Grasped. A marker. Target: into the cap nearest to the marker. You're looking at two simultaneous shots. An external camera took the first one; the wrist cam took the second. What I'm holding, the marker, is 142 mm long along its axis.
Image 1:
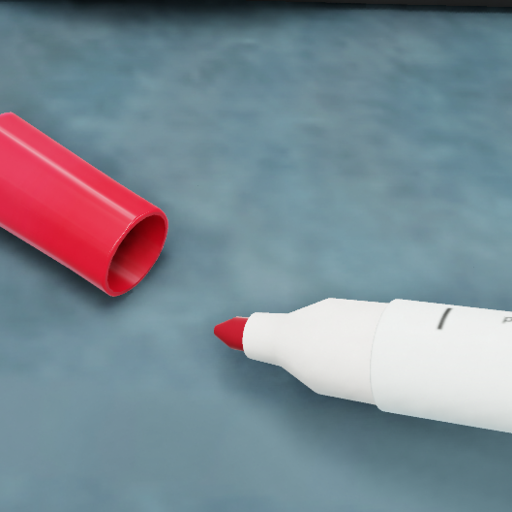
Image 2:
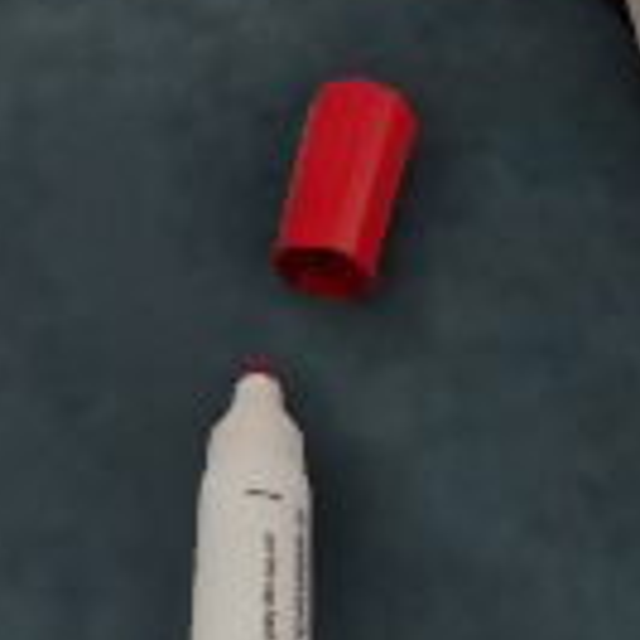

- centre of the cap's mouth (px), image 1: (137, 253)
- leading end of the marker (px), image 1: (216, 330)
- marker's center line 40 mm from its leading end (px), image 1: (497, 369)
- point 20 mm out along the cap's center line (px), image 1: (242, 320)
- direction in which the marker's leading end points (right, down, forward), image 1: [-0.89, -0.08, 0.45]
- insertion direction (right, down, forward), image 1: [-0.81, -0.48, 0.32]
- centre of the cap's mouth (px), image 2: (321, 272)
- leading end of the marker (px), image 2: (258, 365)
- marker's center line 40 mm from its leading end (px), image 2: (252, 567)
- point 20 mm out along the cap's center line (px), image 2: (291, 385)
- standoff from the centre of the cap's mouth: 19.0 mm
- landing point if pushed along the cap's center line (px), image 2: (288, 257)
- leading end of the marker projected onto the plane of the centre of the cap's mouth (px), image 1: (114, 264)

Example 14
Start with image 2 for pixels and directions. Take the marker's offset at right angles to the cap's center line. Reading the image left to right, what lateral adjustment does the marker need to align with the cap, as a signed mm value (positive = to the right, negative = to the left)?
+5.3 mm

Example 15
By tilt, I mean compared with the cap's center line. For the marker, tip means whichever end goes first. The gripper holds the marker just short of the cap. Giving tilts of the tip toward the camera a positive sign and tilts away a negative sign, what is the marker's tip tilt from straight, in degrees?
-23°

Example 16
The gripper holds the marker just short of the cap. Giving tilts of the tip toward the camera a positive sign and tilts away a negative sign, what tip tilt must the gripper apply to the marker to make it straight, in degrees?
+23°

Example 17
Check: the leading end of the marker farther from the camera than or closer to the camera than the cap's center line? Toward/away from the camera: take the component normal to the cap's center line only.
closer

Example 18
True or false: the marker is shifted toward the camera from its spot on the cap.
True

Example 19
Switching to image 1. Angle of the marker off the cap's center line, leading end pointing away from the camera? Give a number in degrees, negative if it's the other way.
13

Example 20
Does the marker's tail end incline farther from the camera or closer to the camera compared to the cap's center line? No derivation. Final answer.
closer
